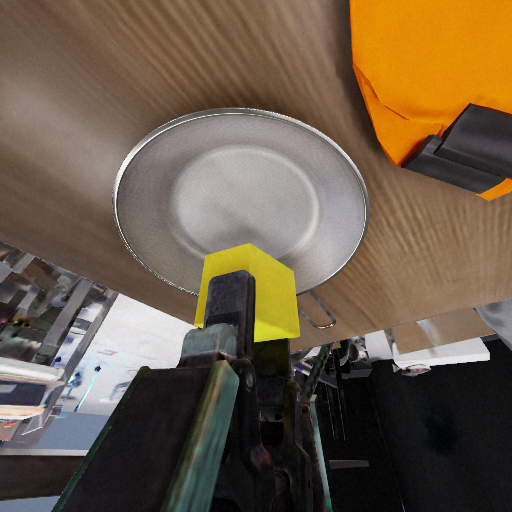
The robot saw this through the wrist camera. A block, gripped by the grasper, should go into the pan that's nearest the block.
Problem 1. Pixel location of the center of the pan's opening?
(242, 242)
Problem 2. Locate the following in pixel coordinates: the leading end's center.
(251, 263)
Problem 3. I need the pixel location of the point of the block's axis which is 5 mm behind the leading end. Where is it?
(251, 270)
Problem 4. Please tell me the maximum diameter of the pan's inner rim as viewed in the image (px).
244 px
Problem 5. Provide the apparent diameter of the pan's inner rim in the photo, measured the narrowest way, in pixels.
183 px
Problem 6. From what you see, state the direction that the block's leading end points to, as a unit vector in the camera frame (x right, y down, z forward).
[0.01, -0.81, 0.58]
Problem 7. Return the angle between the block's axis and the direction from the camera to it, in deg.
56.3°
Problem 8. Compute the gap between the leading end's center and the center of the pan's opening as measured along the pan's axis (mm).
6 mm
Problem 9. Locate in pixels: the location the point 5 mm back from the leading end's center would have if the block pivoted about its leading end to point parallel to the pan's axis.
(251, 270)
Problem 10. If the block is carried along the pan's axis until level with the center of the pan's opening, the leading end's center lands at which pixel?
(251, 255)
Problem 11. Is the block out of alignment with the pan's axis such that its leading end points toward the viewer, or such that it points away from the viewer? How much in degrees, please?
toward, 5.7°
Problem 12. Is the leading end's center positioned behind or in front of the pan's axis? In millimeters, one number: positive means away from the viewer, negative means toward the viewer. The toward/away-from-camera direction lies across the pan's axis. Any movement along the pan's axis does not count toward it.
11
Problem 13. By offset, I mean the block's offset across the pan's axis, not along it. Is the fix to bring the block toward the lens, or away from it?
Toward the lens, 11 mm.
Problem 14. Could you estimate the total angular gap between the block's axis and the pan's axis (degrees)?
5.7°
